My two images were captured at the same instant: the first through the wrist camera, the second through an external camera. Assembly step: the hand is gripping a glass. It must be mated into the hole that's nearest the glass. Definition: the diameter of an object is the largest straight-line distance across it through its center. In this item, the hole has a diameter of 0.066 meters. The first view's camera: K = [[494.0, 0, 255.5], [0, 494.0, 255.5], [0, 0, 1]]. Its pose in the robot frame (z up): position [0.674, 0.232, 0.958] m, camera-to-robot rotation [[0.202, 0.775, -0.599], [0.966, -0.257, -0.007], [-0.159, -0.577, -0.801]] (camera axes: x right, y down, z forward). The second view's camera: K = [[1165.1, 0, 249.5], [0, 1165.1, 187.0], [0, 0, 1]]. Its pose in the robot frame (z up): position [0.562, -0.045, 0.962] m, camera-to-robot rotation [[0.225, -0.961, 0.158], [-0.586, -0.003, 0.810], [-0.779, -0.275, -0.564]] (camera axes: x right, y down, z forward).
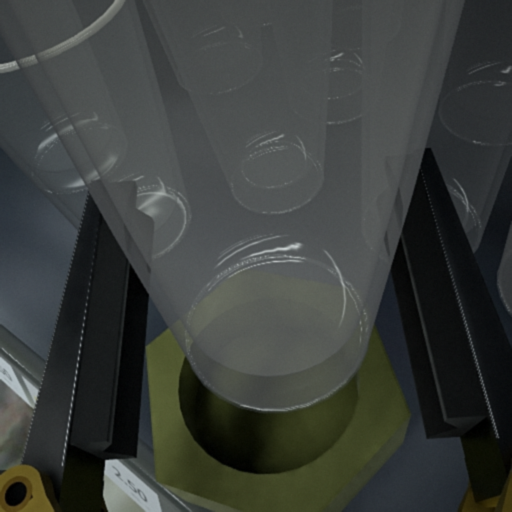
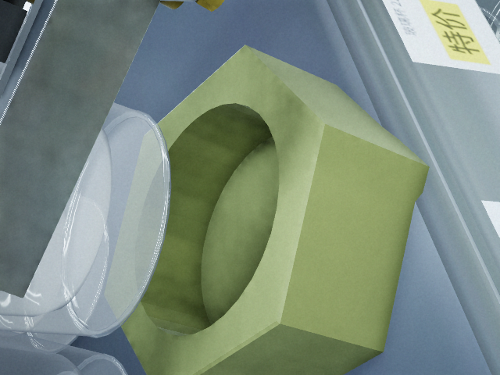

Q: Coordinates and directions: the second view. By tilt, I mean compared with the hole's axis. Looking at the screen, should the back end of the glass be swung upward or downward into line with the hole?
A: upward
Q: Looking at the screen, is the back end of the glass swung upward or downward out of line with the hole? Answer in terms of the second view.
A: downward
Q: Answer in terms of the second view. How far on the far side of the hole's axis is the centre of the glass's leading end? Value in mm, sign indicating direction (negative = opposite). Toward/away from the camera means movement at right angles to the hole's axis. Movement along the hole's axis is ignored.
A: 6.8
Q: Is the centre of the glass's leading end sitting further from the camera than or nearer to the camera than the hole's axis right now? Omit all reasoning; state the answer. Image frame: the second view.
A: further
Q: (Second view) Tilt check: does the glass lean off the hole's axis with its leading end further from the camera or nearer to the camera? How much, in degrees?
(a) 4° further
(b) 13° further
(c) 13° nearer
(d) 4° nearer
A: d
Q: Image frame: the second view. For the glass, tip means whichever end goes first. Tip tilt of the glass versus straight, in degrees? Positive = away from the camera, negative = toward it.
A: -4°
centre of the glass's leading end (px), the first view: [275, 327]
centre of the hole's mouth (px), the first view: [266, 376]
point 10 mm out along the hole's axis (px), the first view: [262, 365]
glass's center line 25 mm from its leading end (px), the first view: [270, 282]
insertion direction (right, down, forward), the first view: [0.16, 0.58, 0.80]
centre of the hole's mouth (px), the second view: [201, 217]
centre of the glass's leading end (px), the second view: [118, 224]
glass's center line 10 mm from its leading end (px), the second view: [84, 217]
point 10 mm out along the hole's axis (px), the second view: [172, 207]
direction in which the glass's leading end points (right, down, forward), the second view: [0.83, 0.21, 0.51]
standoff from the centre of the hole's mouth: 20.5 mm
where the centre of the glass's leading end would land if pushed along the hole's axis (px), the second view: [180, 243]
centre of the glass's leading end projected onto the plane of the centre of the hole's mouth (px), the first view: [282, 352]
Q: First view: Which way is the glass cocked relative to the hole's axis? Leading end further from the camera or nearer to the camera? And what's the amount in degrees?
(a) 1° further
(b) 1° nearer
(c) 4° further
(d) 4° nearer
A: d
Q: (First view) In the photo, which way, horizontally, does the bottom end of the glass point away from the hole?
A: Left
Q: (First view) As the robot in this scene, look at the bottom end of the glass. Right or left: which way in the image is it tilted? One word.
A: left
